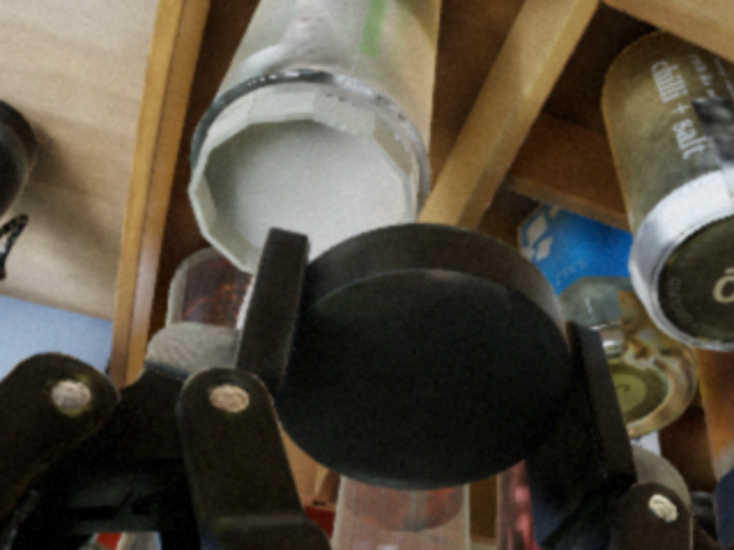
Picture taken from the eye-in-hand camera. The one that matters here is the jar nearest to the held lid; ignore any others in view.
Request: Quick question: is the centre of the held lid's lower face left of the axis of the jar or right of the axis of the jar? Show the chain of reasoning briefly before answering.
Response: Leading end at (420, 345), jar at (300, 208)
Gap along the axis ≈ 27.0 mm
Pushed straight on, it lands at (427, 241)
Its miss has a component of 130.2 px right
Scale that way ≈ 5.21 px/mm
Offset = 130.2 / 5.21 = 25.0 mm
Final answer: right

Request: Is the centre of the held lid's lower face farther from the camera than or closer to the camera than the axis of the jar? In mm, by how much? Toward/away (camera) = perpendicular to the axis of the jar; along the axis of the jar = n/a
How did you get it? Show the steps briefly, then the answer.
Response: Leading end at (420, 345), jar at (300, 208)
Gap along the axis ≈ 27.0 mm
Pushed straight on, it lands at (427, 241)
Its miss has a component of 14.2 px farther from the camera
Scale that way ≈ 3.92 px/mm
Offset = 14.2 / 3.92 = 3.6 mm
Final answer: 3.6 mm farther

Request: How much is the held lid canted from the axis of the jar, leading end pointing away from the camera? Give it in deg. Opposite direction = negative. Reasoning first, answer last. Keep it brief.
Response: Leading end at (420, 345)
10 mm back along its center line: (421, 385)
If it were straight, that would be at (417, 391)
The difference has a component of 5.6 px closer to the camera
At about 3.82 px/mm, that's 5.6 / 3.82 = 1.5 mm
Its back end leans asin(1.5 / 10) = 9° that way, so its leading end points farther from the camera
Final answer: 9

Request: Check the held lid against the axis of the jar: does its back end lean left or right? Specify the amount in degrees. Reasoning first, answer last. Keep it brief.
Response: Leading end at (420, 345)
10 mm back along its center line: (421, 385)
If it were straight, that would be at (417, 391)
The difference has a component of 3.0 px right
At about 6.09 px/mm, that's 3.0 / 6.09 = 0.5 mm
Its back end leans asin(0.5 / 10) = 3° that way, so its leading end points left
Final answer: 3° right

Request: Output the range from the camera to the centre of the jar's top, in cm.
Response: 15.9 cm

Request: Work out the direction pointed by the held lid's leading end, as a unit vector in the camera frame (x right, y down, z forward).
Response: [-0.02, -0.67, 0.75]

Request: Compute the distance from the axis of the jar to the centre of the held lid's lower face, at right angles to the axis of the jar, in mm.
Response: 25.3
